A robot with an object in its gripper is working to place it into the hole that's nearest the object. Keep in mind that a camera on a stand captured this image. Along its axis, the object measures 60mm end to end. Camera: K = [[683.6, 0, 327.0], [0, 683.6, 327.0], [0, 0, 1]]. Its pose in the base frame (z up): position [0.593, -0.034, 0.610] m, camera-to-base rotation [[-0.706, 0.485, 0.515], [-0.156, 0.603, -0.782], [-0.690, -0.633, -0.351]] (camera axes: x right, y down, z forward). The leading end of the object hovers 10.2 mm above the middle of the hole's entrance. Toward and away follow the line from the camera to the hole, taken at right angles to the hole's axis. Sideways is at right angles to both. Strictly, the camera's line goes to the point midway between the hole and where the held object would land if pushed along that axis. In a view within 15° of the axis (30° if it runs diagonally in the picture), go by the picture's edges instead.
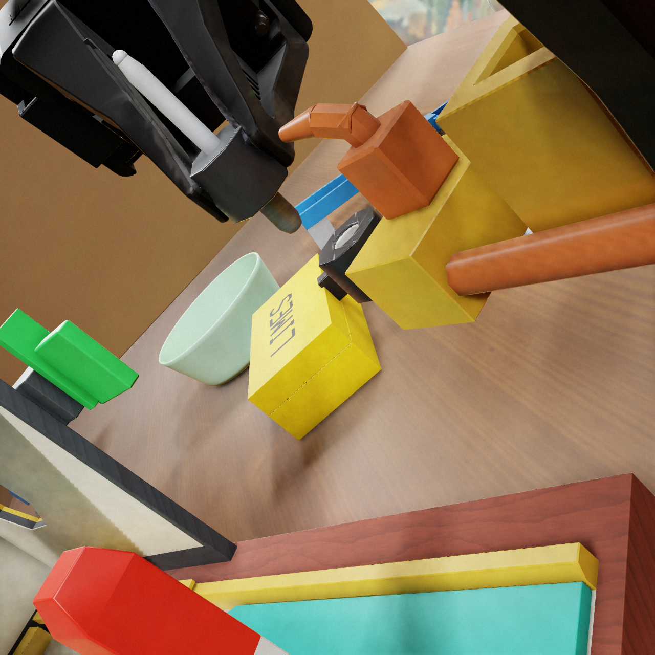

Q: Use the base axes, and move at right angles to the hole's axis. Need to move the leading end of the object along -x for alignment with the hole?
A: Yes

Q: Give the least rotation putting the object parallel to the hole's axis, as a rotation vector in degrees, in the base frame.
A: [6, 3, 0]

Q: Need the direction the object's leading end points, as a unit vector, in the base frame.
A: [0.06, -0.10, -0.99]

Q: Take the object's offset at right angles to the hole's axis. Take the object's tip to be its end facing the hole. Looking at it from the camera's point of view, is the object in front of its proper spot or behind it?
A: behind

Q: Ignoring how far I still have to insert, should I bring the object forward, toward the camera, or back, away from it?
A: I should bring it forward.

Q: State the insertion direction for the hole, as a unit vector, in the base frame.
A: [0.00, 0.00, -1.00]

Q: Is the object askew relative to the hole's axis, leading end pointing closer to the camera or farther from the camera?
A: Farther
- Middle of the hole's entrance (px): (345, 235)
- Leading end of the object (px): (296, 227)
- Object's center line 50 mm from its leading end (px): (150, 86)
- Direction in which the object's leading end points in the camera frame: [0.66, 0.59, 0.46]
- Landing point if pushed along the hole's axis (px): (322, 253)
